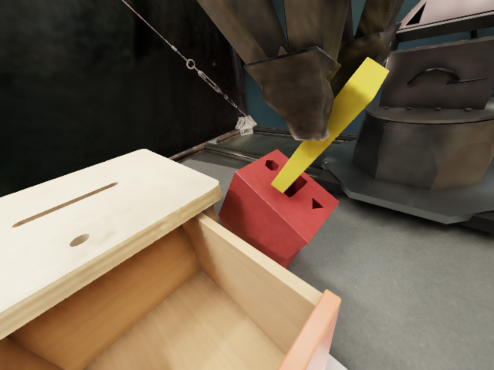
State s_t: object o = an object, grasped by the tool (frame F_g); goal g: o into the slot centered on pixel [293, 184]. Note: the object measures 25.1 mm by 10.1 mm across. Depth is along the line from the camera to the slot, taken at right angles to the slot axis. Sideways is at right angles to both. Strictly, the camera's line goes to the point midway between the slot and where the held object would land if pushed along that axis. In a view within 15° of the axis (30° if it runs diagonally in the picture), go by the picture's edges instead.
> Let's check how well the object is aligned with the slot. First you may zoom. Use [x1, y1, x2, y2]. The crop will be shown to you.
[160, 20, 370, 230]
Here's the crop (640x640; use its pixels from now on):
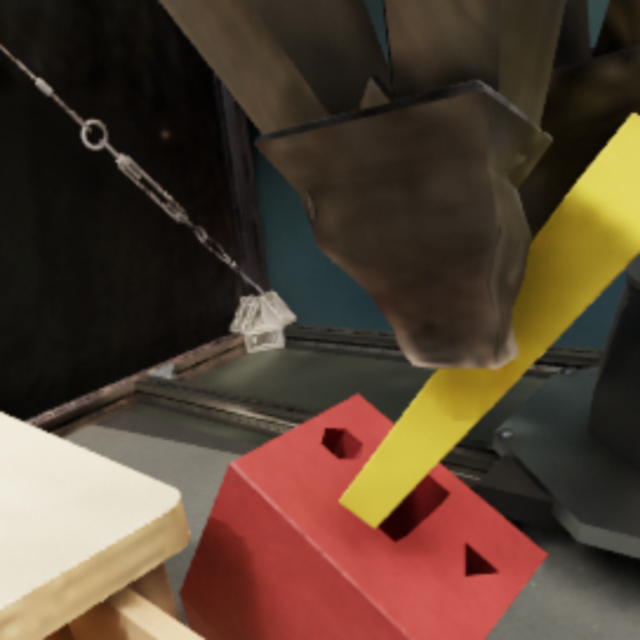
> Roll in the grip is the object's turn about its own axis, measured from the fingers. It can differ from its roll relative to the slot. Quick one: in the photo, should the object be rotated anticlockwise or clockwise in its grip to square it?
It should be rotated clockwise in its grip.
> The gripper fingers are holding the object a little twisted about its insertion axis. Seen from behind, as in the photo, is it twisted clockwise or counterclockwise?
Counterclockwise
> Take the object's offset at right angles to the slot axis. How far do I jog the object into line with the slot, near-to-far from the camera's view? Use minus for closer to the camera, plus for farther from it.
+10.3 mm
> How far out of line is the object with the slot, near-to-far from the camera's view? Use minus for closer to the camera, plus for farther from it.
-10.3 mm
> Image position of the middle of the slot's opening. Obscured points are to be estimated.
(406, 500)
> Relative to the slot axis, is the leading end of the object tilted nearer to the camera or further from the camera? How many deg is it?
further, 13°
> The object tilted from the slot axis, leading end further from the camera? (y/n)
yes
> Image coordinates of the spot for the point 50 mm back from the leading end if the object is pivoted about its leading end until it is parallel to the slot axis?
(520, 284)
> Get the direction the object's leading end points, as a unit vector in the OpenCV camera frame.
[-0.22, 0.44, 0.87]
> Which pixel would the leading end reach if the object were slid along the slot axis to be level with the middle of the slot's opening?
(364, 505)
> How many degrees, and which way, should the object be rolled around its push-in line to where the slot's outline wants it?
11° clockwise.
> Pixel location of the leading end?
(381, 480)
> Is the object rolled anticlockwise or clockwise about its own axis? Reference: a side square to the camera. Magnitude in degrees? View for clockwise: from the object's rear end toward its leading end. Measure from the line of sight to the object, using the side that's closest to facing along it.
anticlockwise, 2°
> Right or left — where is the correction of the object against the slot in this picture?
Right
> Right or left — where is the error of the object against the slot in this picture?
Left
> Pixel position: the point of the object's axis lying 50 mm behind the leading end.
(513, 323)
